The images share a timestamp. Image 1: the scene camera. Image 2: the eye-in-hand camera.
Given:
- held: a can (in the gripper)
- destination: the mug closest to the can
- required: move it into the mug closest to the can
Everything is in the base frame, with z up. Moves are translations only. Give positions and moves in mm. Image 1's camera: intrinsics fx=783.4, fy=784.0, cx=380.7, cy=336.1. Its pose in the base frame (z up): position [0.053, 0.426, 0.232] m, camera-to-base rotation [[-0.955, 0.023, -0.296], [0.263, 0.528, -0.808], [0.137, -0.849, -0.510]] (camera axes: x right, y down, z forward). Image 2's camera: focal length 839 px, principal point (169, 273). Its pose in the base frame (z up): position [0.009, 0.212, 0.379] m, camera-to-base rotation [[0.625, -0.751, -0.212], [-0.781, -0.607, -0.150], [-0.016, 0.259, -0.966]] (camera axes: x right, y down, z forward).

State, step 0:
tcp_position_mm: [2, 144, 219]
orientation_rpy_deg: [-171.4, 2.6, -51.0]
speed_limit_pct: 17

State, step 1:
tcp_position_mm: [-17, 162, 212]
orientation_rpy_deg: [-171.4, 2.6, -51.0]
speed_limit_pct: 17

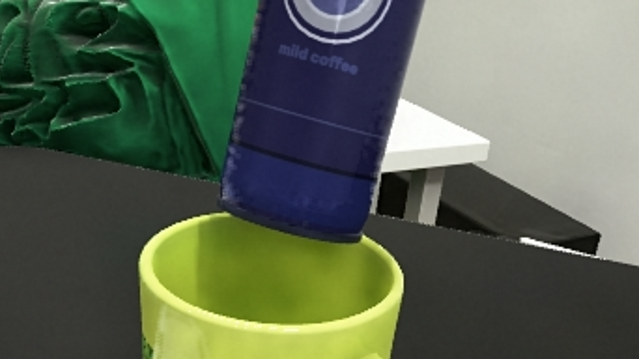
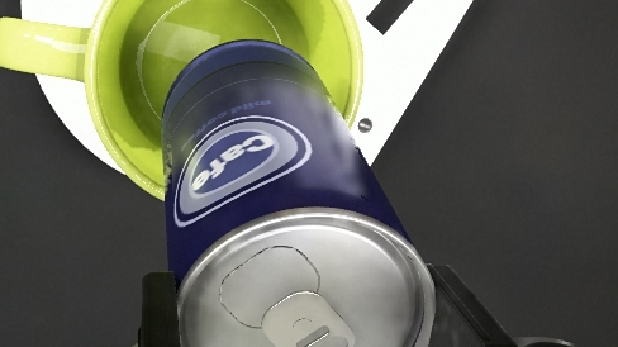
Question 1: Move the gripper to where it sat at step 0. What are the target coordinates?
[2, 144, 219]
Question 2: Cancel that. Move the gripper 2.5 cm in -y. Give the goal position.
[-17, 137, 212]
